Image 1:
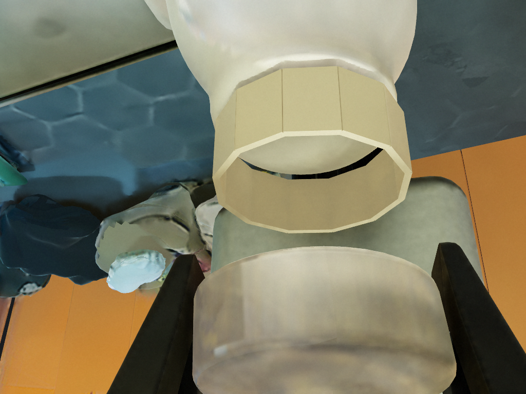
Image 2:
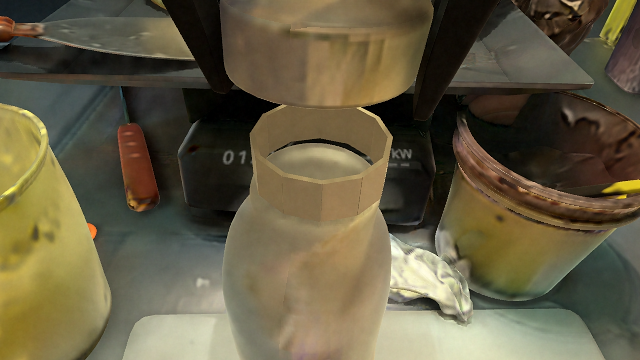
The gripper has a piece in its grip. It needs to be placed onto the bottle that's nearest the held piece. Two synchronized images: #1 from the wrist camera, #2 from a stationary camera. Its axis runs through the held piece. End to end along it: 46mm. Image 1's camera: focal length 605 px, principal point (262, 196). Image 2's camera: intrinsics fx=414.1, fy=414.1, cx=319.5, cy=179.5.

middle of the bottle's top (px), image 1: (311, 188)
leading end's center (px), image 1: (314, 296)
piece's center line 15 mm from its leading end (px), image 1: (316, 378)
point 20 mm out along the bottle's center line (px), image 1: (315, 283)
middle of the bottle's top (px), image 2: (321, 135)
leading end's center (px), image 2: (321, 67)
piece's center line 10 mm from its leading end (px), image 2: (322, 25)
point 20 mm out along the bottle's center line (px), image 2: (324, 68)
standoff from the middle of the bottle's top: 21.4 mm
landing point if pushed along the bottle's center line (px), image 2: (318, 141)
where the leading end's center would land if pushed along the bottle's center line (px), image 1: (310, 195)

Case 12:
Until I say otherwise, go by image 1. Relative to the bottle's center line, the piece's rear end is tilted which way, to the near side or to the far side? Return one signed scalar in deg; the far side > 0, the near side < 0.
-1

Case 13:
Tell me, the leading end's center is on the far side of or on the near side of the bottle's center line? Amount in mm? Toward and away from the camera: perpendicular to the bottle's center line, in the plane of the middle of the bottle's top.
far side, 2.7 mm

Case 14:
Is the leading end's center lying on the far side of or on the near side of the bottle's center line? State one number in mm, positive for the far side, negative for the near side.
2.7

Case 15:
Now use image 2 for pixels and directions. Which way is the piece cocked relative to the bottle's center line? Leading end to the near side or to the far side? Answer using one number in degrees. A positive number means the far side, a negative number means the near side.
-1
